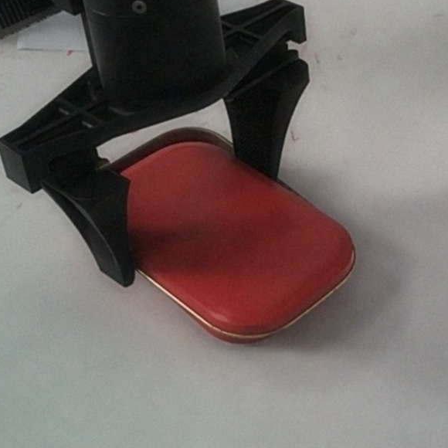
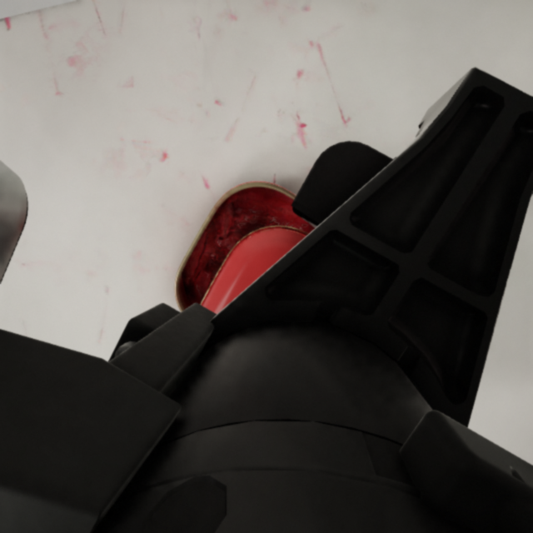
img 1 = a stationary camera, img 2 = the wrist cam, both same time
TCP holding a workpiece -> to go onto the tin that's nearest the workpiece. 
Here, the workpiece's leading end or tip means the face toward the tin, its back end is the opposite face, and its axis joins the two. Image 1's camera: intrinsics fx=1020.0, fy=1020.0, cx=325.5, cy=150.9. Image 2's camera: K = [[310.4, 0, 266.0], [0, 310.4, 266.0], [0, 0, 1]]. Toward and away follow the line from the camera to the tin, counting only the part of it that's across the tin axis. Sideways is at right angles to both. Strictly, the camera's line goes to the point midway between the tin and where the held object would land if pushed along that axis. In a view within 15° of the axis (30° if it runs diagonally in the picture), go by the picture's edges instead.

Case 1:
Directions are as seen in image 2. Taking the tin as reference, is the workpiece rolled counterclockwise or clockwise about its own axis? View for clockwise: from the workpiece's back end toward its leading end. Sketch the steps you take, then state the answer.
Across its leading end, its midline runs from [289, 418] to [381, 274]
Matched to the tin, that would run from [286, 416] to [384, 276]
So it's rolled about 2° counterclockwise
Answer: counterclockwise
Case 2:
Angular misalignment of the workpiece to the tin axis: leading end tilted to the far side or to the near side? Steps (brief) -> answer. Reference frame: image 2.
If it were straight, the workpiece would be seen about 32° from end-on
It's seen about 27° from end-on
Its back end leans 32 - 27 = 5° to the near side, so its leading end points to the far side
Answer: far side
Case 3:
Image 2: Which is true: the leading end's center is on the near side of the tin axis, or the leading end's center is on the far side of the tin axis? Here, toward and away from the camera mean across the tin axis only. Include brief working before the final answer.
Image 2: leading end at [333, 349], tin at [312, 306]
Image 1: leading end at [218, 235], tin at [213, 212]
Let g be the gap along the axis, d the offset away from image 2's camera, and s the offset to the right in image 2
s ≈ 0.7 mm
In image 2 it looks 23.3 mm out along the axis: 0.4 g + 0.92 d = 23.3
In image 1 it looks -11.5 mm out along the axis: 0.68 g - 0.73 d + 0.03 s = -11.5
Solving: g = 7.0 mm, d = 22.3 mm
Answer: far side
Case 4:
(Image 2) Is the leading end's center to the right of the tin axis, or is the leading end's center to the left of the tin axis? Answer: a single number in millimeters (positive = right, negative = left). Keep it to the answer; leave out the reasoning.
+0.7
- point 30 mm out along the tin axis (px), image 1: [209, 170]
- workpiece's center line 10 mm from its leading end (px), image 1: [217, 220]
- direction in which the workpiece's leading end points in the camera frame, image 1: [0.01, 0.78, 0.63]
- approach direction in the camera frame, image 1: [-0.01, 0.72, 0.69]
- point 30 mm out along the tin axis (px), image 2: [324, 333]
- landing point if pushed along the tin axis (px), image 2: [330, 342]
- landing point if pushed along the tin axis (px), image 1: [219, 244]
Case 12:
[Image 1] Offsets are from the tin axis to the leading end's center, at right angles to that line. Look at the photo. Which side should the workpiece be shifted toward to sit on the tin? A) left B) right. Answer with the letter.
A
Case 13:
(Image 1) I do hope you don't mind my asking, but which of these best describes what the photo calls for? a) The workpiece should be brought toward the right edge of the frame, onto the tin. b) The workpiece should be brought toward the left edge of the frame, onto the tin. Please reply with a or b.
b
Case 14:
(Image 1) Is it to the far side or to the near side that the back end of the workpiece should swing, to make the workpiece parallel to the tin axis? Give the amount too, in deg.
near side, 5 degrees
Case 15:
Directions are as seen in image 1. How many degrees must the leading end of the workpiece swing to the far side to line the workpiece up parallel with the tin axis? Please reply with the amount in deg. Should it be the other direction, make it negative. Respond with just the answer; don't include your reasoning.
+5
